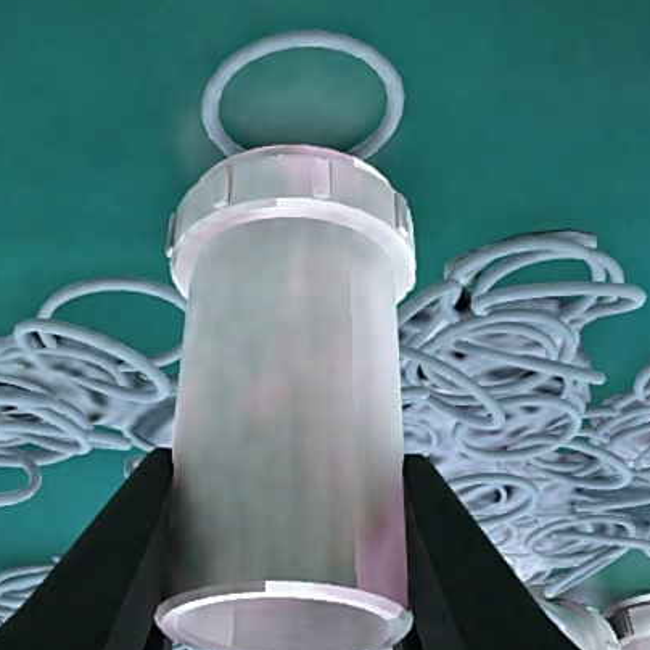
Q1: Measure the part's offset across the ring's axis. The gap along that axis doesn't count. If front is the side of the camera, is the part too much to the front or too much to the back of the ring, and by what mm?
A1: Too much to the back, 14 mm.
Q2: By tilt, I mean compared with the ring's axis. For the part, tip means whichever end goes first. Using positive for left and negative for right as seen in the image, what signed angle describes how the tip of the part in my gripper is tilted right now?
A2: -5°
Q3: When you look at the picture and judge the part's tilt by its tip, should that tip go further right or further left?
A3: The tip should go further left.
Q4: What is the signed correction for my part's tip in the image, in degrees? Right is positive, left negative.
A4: -5°
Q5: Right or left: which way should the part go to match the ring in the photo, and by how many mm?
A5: Right, 2 mm
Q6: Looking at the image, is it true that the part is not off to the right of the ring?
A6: Yes
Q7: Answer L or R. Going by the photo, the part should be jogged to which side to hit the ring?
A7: R
